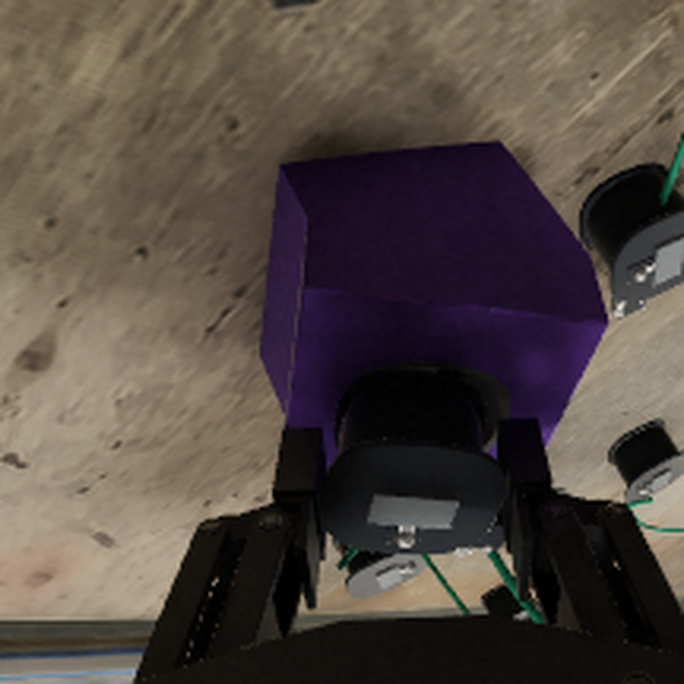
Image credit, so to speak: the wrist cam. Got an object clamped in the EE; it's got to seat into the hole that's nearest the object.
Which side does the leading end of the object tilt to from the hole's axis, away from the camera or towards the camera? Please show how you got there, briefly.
If it were straight, the object would be seen about 51° from end-on
It's seen about 48° from end-on
Its rear end leans 51 - 48 = 3° towards the camera, so its leading end points away from the camera
Final answer: away
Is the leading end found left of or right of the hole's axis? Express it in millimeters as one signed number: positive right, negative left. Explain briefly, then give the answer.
Leading end at (409, 422), hole at (424, 419)
Gap along the axis ≈ 2.1 mm
Pushed straight in, it lands at (409, 414)
Its miss has a component of 14.9 px left
Scale that way ≈ 4.74 px/mm
Offset = 14.9 / 4.74 = 3.1 mm
Final answer: -3.1
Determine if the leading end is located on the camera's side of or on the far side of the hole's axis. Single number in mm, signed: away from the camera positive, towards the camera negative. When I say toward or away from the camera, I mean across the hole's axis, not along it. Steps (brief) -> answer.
Leading end at (409, 422), hole at (424, 419)
Gap along the axis ≈ 2.1 mm
Pushed straight in, it lands at (409, 414)
Its miss has a component of 6.0 px towards the camera
Scale that way ≈ 2.98 px/mm
Offset = 6.0 / 2.98 = 2.0 mm
Final answer: -2.0
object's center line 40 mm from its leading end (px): (414, 588)
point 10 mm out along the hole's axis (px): (426, 457)
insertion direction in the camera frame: [-0.02, -0.81, 0.58]
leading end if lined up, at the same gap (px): (424, 427)
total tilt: 3°
